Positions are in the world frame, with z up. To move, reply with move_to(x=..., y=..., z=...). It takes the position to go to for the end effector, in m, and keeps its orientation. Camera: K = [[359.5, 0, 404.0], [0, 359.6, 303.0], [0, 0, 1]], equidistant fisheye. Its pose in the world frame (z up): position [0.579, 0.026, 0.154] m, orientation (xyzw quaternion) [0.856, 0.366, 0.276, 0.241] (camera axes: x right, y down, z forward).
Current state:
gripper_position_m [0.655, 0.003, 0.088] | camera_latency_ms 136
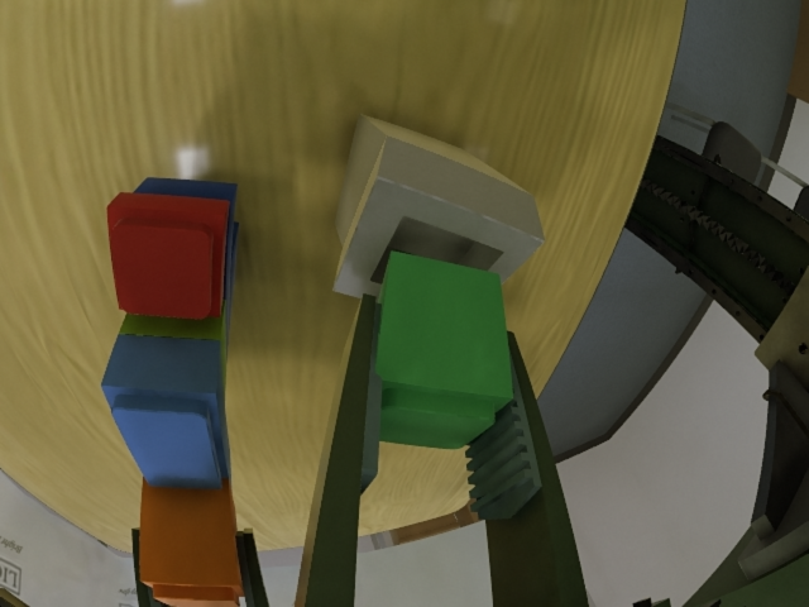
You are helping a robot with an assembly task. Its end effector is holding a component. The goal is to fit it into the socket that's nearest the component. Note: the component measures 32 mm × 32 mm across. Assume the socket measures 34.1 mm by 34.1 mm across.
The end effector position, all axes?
[0.655, 0.003, 0.088]
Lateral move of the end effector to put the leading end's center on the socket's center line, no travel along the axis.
move_to(x=0.655, y=0.003, z=0.088)
